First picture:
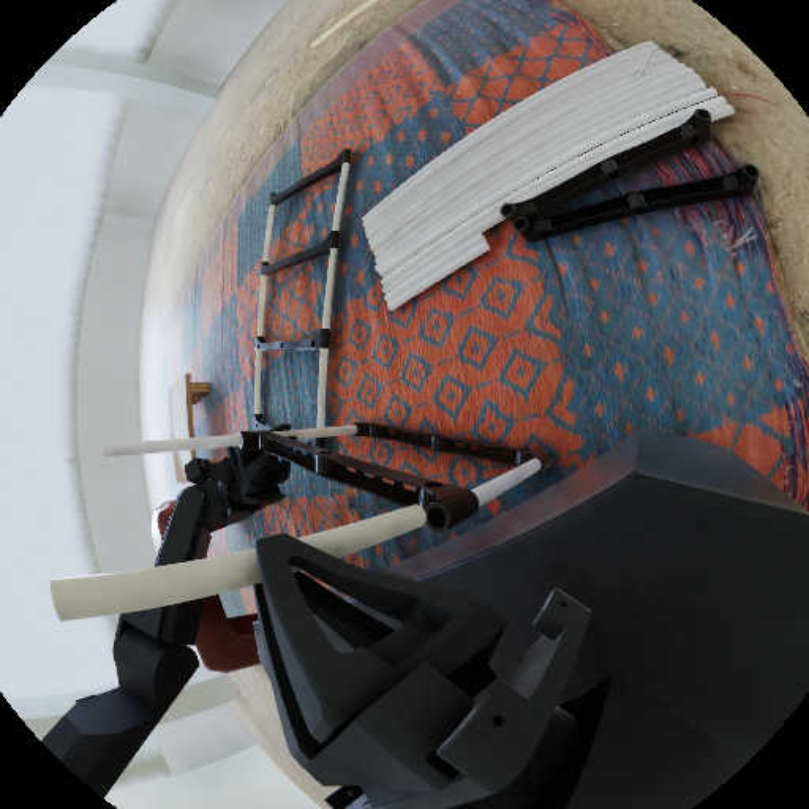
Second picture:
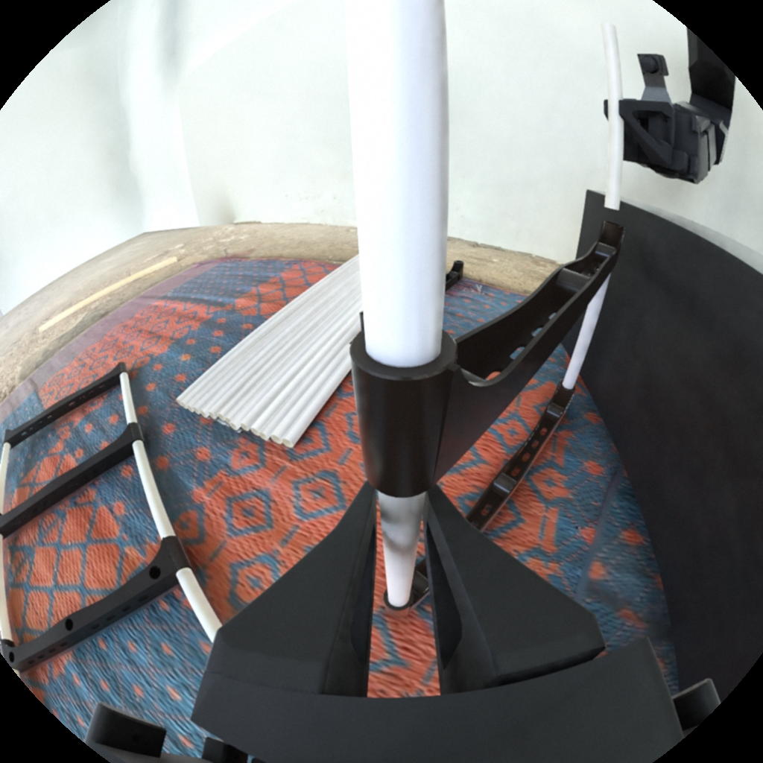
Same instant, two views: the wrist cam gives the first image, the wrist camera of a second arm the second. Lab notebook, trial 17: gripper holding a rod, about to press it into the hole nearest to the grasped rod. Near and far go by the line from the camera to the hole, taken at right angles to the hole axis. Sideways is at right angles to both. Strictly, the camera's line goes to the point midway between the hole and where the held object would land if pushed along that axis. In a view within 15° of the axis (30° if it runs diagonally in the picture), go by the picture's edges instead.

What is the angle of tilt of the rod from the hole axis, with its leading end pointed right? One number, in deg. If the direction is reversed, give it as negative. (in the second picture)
3
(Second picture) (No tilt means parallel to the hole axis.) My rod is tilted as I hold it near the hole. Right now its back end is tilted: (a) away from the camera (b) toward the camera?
a
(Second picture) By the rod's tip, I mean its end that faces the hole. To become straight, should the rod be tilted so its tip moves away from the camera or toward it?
It should be tilted so its tip moves away from the camera.
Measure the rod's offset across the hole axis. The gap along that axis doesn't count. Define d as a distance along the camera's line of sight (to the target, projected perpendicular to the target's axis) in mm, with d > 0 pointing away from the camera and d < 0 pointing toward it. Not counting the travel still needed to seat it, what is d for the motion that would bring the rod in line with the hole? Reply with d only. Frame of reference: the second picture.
4.1
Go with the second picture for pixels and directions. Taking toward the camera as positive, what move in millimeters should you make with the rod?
-4.1 mm
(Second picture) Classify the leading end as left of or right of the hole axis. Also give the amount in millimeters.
4.6 mm left
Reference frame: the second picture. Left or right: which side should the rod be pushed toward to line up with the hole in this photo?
right
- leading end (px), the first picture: [416, 515]
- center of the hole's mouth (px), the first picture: [436, 517]
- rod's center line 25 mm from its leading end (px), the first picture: [387, 526]
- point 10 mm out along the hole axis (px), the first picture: [426, 522]
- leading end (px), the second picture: [611, 208]
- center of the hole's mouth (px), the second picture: [614, 224]
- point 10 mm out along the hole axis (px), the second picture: [616, 213]
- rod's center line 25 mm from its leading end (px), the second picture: [614, 180]
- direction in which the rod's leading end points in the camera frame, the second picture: [0.07, 0.80, 0.59]
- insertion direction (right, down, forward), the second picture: [0.05, 0.77, 0.64]
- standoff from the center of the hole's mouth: 14.0 mm
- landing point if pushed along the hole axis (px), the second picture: [609, 223]
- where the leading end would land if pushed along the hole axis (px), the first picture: [431, 509]
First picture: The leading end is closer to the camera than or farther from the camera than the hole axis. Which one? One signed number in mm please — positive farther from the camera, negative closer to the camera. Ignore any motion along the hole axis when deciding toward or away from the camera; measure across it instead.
1.3
